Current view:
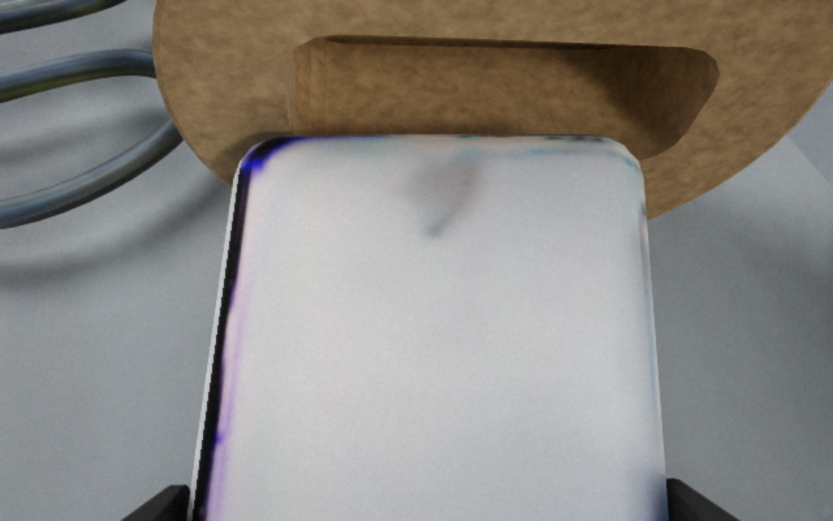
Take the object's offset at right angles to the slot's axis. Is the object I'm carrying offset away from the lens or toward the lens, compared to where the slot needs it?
It's offset away from the lens.
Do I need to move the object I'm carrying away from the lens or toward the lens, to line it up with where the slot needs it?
I need to move it toward the lens.
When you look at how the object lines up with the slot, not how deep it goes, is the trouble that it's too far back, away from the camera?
Yes
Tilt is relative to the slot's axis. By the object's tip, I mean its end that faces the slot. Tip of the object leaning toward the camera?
Yes
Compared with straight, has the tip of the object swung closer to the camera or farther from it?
closer
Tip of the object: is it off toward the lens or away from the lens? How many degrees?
Toward the lens, 7°
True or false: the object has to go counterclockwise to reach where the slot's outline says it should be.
False.
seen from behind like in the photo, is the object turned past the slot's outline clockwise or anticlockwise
anticlockwise
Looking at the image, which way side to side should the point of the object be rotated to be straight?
Left
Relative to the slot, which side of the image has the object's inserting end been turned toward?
Right
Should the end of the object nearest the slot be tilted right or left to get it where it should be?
left
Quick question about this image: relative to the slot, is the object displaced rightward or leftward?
It's displaced leftward.
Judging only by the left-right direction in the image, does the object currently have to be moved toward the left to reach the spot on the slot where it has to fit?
No
